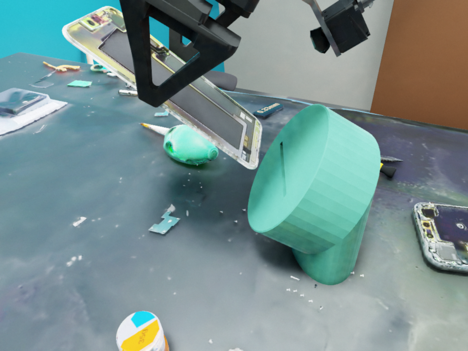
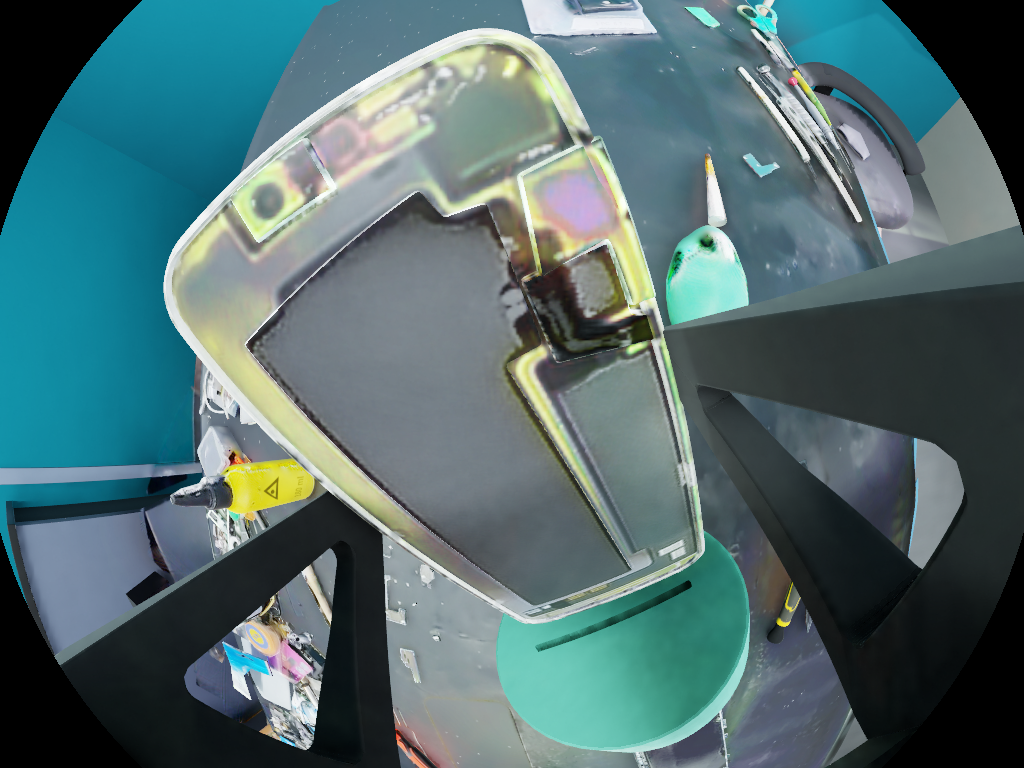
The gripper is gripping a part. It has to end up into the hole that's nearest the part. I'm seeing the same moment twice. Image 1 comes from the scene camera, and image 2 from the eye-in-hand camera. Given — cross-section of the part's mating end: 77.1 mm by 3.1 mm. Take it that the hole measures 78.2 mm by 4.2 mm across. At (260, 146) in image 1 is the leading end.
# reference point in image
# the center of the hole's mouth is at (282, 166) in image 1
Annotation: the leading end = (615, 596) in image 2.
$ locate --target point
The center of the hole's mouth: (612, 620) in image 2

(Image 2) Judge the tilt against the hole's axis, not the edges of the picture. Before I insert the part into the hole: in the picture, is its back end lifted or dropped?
Dropped

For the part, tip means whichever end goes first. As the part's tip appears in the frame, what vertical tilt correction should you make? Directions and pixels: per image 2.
Tip tilted down

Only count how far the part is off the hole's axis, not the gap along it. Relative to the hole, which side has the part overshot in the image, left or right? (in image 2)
Right

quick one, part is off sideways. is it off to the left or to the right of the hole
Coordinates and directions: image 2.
to the right

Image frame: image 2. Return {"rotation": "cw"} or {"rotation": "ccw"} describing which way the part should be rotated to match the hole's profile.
{"rotation": "ccw"}

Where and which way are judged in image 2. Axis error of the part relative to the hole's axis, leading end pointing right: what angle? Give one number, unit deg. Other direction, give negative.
-3
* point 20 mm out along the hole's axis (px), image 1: (263, 156)
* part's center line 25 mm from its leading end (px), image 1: (238, 129)
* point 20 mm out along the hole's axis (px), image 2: (598, 605)
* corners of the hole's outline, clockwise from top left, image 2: (534, 645), (688, 579), (692, 586), (536, 652)
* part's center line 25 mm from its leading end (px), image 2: (600, 577)
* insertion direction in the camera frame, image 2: [0.49, 0.78, 0.39]
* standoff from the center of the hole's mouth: 24.8 mm
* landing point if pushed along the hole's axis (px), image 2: (631, 617)
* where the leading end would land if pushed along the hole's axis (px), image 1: (283, 159)

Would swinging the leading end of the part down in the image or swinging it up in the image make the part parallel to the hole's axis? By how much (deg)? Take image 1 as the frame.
up, 9°

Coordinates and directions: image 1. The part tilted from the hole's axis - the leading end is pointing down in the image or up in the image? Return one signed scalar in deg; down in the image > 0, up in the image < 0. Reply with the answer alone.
9

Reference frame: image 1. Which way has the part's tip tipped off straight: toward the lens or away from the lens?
Away from the lens, by 3°.
